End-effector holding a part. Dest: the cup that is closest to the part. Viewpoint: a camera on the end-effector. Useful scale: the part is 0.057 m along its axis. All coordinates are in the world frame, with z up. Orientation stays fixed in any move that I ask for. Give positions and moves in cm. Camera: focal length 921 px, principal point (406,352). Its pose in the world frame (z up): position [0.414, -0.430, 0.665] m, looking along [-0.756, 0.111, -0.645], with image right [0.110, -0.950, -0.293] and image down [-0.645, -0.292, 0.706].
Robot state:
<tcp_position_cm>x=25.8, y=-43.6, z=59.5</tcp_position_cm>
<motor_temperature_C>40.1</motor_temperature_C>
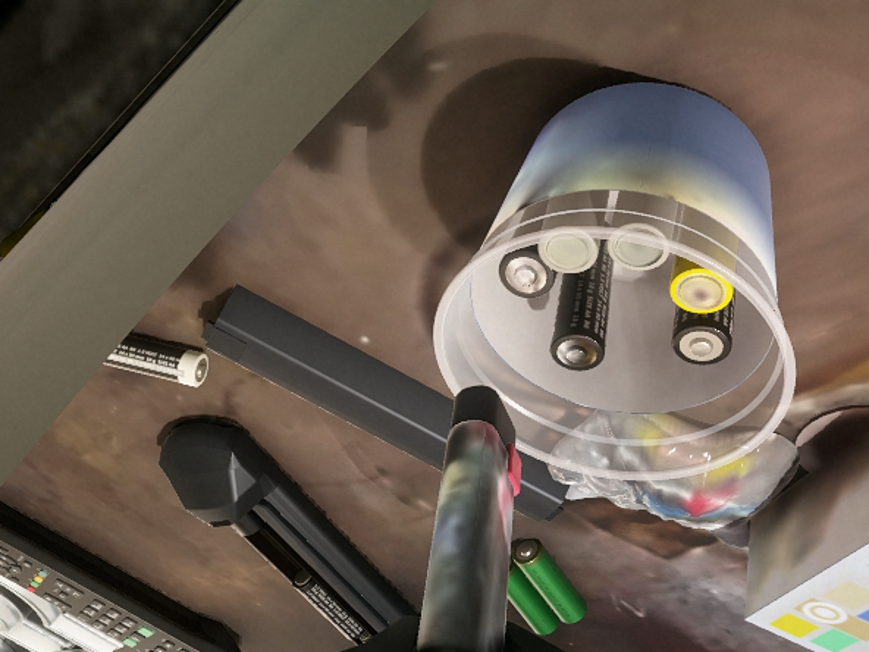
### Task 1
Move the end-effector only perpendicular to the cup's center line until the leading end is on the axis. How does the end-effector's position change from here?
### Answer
x=-1.6, y=-2.2, z=0.0
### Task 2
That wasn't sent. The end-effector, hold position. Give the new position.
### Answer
x=25.8, y=-43.6, z=59.5
